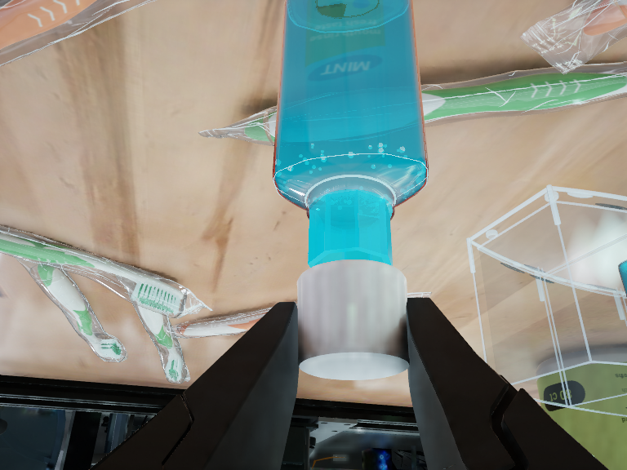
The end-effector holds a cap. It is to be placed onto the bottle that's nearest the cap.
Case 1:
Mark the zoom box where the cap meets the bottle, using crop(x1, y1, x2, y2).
crop(270, 190, 450, 370)
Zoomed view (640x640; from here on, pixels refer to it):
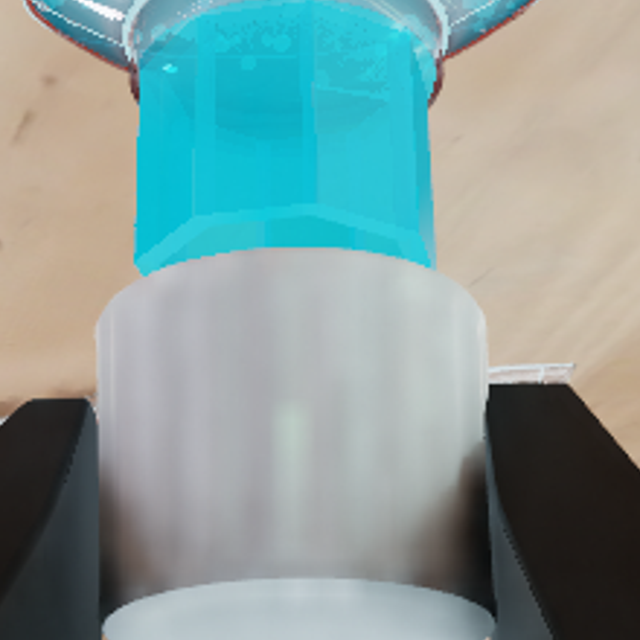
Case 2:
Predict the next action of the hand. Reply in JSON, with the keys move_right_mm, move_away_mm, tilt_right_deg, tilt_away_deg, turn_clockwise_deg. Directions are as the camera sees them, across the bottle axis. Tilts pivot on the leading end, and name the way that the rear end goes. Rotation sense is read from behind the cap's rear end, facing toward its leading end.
{"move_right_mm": -0.1, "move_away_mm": -2.5, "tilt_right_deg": -1, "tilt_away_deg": -1, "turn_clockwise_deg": 0}
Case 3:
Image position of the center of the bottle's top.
(286, 273)
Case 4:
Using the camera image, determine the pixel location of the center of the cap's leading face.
(289, 327)
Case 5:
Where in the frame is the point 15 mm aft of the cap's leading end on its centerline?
(296, 576)
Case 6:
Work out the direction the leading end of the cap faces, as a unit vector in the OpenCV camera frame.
[0.01, -0.88, 0.47]
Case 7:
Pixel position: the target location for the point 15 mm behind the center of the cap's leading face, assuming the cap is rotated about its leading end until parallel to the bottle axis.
(292, 575)
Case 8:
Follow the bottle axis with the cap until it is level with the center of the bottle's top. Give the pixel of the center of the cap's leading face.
(288, 291)
